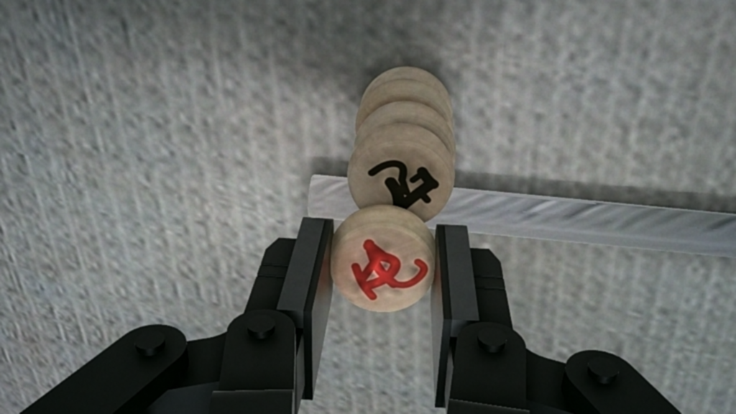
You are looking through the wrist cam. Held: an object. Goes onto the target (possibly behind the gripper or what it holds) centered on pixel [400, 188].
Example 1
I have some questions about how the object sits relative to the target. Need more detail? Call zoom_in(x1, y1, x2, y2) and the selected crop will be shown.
zoom_in(210, 70, 540, 400)
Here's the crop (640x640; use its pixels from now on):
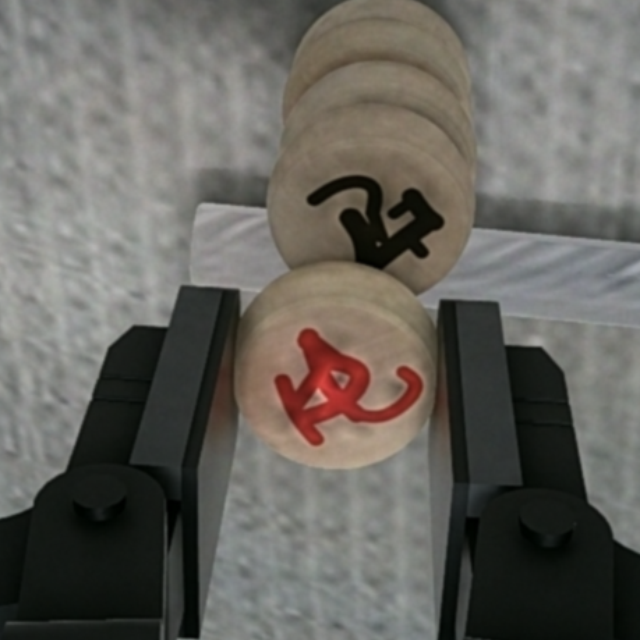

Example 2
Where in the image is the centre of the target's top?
[368, 230]

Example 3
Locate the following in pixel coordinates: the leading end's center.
[337, 341]

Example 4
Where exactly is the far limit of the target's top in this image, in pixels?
[362, 310]

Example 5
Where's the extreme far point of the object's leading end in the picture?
[331, 422]

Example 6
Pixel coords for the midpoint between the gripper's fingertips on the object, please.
[333, 391]

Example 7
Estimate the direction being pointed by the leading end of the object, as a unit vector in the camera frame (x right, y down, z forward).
[0.06, -0.47, 0.88]

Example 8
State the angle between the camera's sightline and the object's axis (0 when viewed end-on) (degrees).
30.9

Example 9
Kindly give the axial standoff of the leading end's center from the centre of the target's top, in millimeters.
3.8

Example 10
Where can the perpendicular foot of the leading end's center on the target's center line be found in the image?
[367, 246]

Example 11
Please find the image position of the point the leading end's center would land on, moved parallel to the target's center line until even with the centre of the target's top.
[339, 323]

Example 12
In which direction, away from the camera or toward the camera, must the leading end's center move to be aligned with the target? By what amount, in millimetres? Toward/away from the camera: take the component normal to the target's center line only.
14.0 mm toward

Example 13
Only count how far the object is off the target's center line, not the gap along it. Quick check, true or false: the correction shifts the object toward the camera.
True

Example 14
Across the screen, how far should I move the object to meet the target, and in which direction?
2.7 mm to the right

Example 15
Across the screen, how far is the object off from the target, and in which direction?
2.7 mm to the left

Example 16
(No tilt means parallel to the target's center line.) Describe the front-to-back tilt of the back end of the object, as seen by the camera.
Leaning toward the camera

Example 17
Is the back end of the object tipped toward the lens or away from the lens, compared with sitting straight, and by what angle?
Toward the lens, 5.3°
